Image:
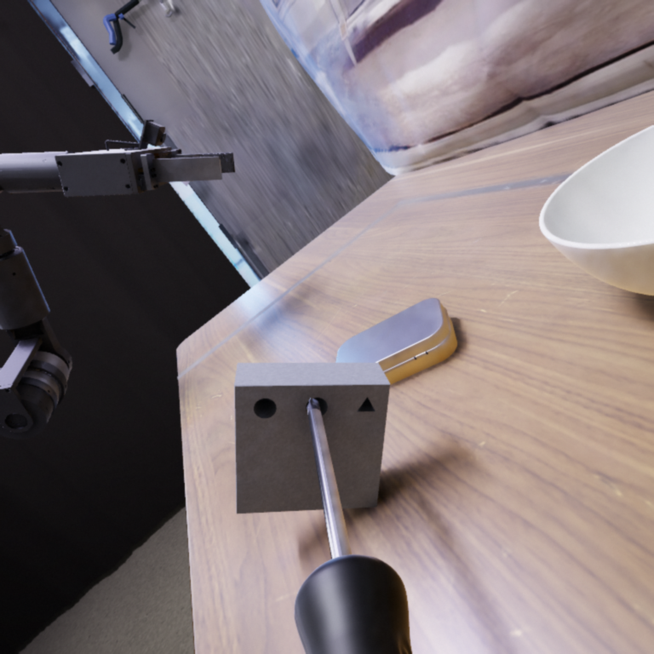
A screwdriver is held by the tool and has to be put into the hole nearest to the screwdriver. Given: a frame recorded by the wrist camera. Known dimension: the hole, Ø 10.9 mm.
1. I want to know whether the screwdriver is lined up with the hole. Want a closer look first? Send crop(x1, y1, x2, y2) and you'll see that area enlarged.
crop(260, 330, 360, 430)
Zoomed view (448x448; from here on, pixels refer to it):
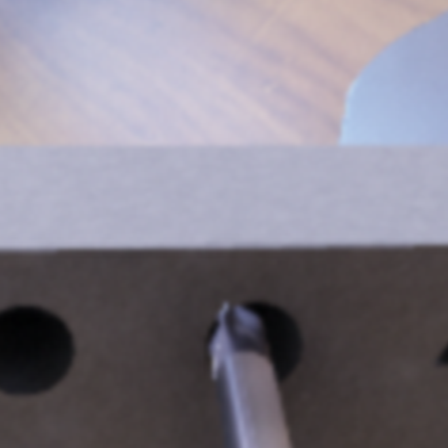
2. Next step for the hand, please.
Shift the screwdriver 0.0077 m away from the viewer. Then slide it straight in.
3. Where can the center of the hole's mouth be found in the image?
[253, 347]
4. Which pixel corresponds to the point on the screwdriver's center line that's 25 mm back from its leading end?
[254, 437]
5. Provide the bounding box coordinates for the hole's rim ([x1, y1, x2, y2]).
[204, 302, 302, 390]
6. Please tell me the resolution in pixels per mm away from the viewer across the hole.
8.0
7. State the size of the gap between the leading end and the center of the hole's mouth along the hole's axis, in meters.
0.0050 m
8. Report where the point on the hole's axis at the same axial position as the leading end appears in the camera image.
[258, 370]
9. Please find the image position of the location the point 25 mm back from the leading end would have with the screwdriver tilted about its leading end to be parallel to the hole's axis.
[257, 438]
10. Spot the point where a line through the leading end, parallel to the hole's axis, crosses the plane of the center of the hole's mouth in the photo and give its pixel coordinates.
[227, 288]
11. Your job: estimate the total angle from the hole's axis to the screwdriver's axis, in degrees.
1 deg
